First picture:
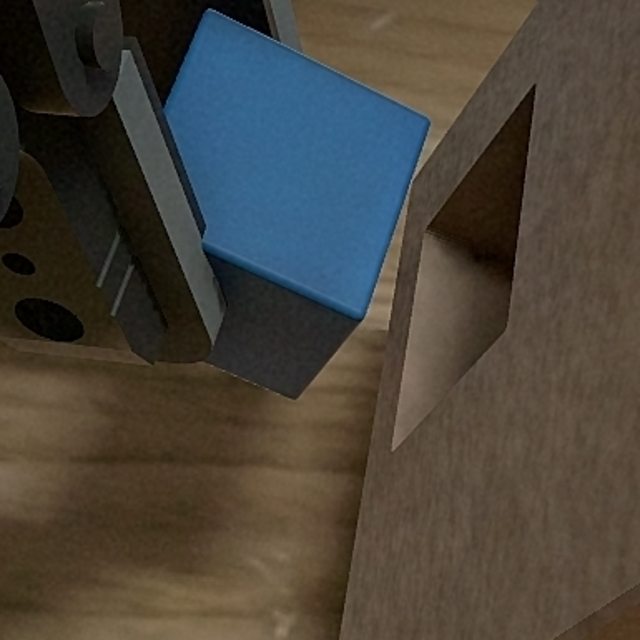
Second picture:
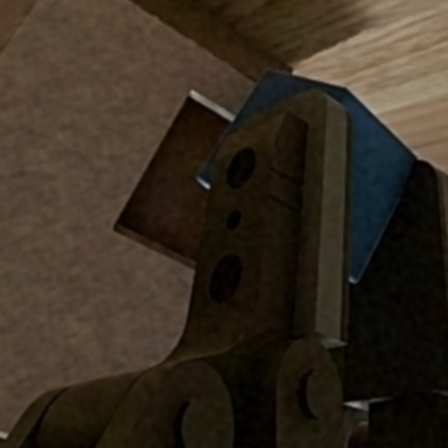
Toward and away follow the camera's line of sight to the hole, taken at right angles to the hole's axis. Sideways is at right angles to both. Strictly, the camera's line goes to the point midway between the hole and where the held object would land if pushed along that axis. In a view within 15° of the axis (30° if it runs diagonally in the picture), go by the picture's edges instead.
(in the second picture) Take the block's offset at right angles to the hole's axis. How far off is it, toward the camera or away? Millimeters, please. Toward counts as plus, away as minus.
-5.6 mm
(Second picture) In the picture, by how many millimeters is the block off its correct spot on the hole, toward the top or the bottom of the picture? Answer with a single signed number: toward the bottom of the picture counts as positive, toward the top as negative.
-11.1 mm
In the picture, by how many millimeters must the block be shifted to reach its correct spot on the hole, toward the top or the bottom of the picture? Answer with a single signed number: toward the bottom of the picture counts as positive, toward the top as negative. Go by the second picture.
+11.1 mm
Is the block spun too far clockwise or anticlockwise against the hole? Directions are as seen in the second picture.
clockwise
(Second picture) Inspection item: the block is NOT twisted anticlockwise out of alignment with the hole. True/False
True
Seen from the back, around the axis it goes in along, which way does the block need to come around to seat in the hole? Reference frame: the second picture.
Counterclockwise
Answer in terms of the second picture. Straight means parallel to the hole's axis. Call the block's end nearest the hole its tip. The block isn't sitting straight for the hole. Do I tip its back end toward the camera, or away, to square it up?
Toward
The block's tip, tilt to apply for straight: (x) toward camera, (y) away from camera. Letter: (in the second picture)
y
